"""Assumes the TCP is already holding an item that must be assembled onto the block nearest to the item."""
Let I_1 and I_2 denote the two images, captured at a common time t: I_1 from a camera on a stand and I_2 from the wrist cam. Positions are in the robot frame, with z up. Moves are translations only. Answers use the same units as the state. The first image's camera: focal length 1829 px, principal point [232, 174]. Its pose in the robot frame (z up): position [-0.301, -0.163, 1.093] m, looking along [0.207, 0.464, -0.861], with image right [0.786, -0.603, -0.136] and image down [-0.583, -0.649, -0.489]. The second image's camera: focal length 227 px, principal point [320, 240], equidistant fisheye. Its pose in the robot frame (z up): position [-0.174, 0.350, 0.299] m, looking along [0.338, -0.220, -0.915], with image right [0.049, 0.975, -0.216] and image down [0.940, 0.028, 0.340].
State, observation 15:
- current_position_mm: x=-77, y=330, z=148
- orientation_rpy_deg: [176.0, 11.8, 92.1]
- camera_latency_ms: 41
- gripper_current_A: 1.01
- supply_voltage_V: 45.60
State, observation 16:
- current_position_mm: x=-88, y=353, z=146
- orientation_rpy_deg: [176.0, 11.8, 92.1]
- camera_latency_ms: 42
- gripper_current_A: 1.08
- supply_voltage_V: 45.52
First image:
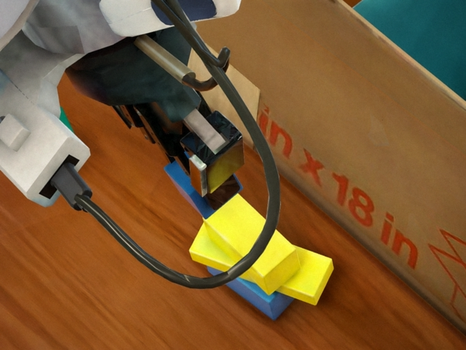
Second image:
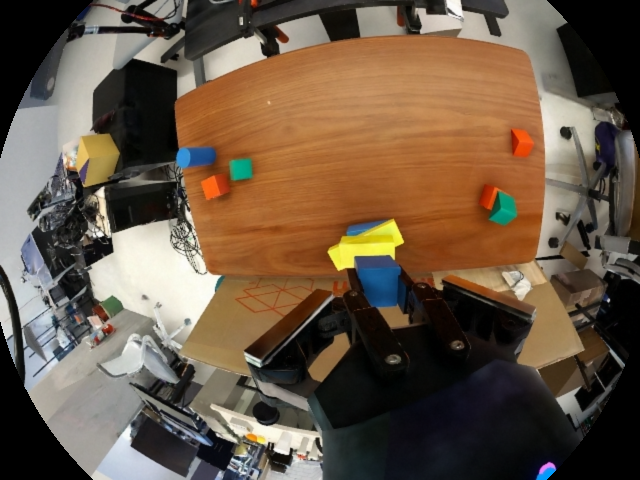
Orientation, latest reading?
[176.0, 11.8, 92.1]
